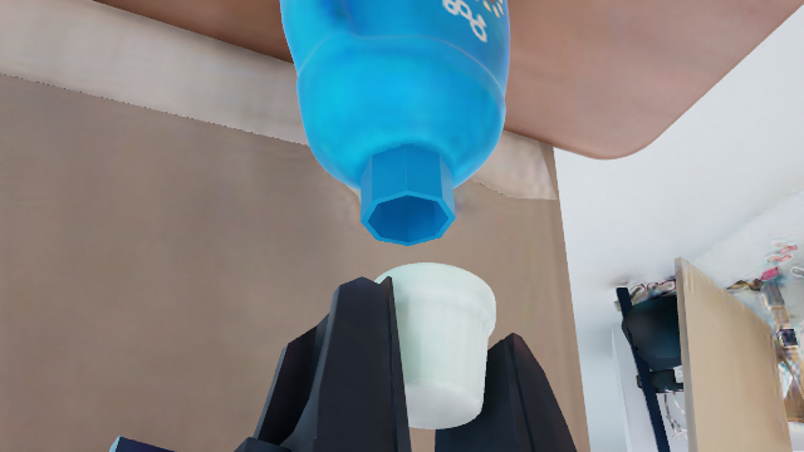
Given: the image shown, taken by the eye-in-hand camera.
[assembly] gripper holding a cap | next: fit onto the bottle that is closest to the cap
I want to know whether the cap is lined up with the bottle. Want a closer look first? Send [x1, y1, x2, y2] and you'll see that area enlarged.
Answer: [230, 62, 620, 452]
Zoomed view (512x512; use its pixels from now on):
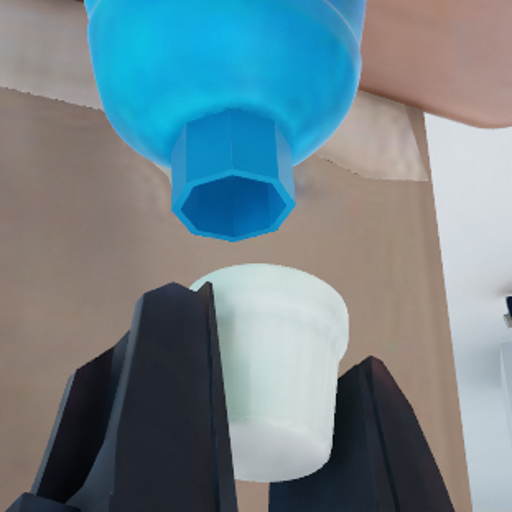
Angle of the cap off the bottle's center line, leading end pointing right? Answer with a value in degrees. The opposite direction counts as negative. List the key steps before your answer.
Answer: Leading end at x=264, y=309
20 mm back along its center line: x=257, y=429
If it were straight, that would be at x=271, y=434
The difference has a component of 14.2 px left
At about 7.09 px/mm, that's 14.2 / 7.09 = 2.0 mm
Its tail end leans asin(2.0 / 20) = 6° that way, so its leading end points right
=> 6
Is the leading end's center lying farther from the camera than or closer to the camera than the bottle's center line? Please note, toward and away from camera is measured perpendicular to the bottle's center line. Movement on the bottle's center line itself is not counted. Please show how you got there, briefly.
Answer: Leading end at x=264, y=309, bottle at x=233, y=207
Gap along the axis ≈ 18.3 mm
Pushed straight on, it lands at x=258, y=214
Its miss has a component of 7.7 px farther from the camera
Scale that way ≈ 3.47 px/mm
Offset = 7.7 / 3.47 = 2.2 mm
=> Farther
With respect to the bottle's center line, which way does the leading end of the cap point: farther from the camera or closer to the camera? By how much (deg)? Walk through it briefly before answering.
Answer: Leading end at x=264, y=309
20 mm back along its center line: x=257, y=429
If it were straight, that would be at x=271, y=434
The difference has a component of 4.0 px closer to the camera
At about 2.57 px/mm, that's 4.0 / 2.57 = 1.6 mm
Its tail end leans asin(1.6 / 20) = 5° that way, so its leading end points farther from the camera
=> Farther, 5°
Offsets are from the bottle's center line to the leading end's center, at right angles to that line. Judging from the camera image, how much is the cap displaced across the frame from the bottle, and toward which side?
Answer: 4.0 mm toward the right
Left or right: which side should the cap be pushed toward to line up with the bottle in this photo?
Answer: left
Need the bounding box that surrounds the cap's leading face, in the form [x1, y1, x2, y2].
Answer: [181, 260, 347, 352]
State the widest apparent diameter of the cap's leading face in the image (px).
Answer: 166 px
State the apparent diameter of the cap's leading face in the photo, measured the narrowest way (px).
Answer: 91 px
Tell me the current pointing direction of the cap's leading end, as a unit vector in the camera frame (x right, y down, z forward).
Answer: [0.08, -0.77, 0.63]
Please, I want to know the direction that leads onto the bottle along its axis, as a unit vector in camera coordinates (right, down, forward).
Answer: [-0.03, -0.82, 0.58]
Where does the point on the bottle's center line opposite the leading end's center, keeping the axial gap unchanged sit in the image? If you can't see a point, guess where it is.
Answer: x=237, y=304
